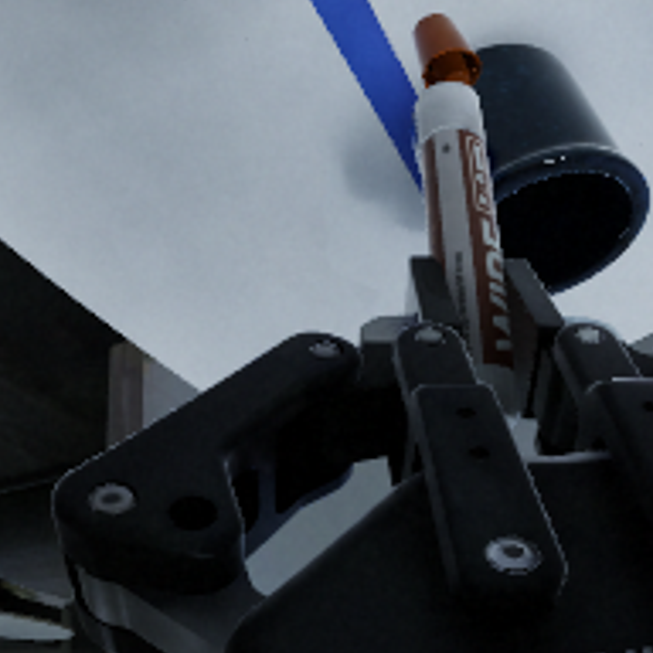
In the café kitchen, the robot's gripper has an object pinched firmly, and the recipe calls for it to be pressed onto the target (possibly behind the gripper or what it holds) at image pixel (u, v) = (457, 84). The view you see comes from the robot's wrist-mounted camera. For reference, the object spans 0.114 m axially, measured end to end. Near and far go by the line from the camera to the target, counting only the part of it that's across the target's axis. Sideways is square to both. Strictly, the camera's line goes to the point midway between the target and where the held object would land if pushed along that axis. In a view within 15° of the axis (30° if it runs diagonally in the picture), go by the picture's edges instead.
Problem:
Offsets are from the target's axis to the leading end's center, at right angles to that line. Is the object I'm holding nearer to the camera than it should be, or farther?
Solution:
It's nearer than it should be.
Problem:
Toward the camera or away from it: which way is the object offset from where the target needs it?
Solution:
Toward
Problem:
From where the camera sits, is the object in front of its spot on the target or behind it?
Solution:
in front
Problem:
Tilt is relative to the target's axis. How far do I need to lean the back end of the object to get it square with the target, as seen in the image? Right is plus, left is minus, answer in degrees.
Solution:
10.8°
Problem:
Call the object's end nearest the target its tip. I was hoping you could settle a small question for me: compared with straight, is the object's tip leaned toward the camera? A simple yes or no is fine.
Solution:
Yes
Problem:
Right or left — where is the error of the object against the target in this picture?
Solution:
Left
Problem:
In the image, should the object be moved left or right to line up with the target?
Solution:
Right
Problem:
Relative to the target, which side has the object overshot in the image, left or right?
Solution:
Left
